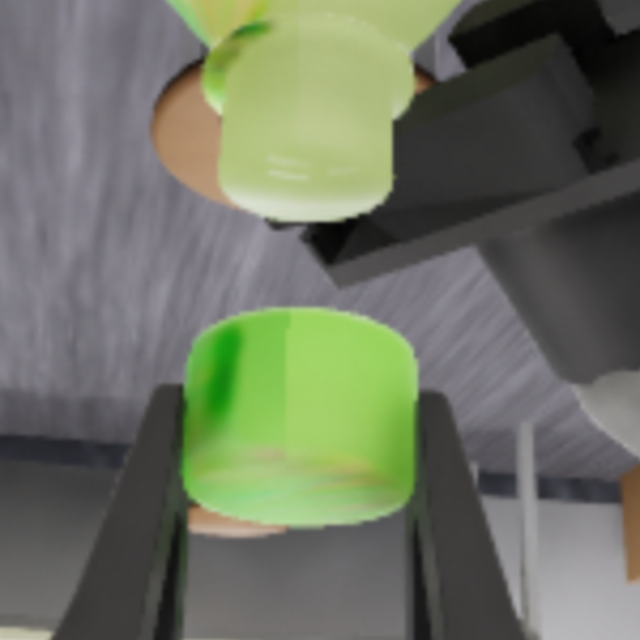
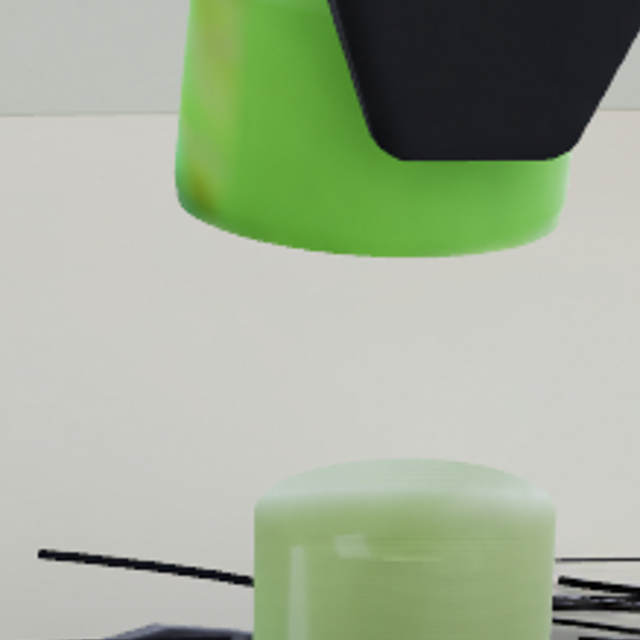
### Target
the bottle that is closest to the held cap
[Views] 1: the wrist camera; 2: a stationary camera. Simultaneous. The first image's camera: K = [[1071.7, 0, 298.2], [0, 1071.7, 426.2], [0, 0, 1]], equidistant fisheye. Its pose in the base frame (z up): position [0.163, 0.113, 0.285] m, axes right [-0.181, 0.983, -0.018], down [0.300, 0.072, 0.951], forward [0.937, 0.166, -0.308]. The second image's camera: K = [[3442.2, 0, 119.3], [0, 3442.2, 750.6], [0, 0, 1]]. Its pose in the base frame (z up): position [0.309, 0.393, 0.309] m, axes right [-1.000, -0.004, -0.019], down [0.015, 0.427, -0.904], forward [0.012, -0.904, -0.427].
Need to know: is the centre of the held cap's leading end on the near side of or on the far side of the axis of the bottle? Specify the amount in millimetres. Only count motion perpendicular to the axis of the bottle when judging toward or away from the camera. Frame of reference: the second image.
Near side, 0.8 mm
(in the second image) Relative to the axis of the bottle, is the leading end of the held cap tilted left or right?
Left
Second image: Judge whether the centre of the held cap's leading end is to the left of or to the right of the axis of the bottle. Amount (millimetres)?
Left, 3.2 mm
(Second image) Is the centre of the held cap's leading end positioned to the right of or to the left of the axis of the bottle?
Left
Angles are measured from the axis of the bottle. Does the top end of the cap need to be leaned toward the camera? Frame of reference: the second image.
Yes
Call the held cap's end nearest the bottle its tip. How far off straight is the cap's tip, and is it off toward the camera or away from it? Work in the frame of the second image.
2°, toward the camera
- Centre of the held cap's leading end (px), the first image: (302, 360)
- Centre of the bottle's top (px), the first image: (305, 181)
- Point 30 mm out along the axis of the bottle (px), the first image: (302, 384)
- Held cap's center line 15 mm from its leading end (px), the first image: (299, 467)
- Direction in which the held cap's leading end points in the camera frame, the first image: [0.03, -0.93, 0.37]
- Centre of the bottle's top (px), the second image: (405, 508)
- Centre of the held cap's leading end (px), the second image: (368, 204)
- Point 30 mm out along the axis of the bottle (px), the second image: (411, 142)
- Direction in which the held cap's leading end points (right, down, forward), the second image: [-0.04, 0.91, 0.41]
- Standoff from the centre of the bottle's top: 25.3 mm
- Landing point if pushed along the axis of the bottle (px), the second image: (364, 511)
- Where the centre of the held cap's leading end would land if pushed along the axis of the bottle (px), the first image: (305, 194)
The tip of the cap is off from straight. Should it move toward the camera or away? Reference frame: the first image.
toward
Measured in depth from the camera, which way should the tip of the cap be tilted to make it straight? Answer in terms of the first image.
Toward the camera
